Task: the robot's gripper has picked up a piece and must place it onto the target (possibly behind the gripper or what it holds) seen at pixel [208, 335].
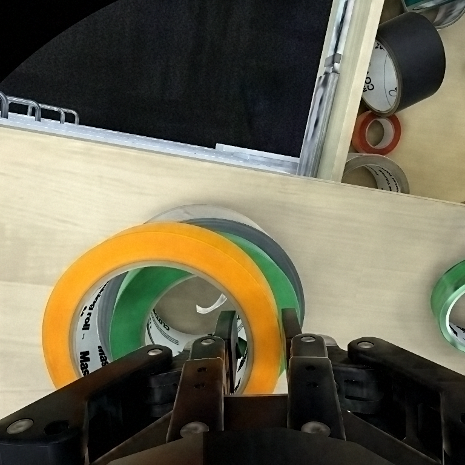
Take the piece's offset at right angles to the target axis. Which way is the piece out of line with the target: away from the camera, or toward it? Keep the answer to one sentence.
It is out of line toward the camera.

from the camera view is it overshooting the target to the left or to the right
to the left

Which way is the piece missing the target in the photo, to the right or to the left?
It's missing it to the left.

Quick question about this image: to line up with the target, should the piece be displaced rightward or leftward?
It should be displaced rightward.

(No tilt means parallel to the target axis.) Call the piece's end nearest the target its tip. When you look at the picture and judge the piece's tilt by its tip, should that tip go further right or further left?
The tip should go further left.

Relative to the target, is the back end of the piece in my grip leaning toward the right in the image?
No

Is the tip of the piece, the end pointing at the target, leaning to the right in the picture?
Yes

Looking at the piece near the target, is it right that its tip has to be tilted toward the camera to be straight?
Yes

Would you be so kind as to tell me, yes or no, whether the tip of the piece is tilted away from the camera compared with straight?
Yes
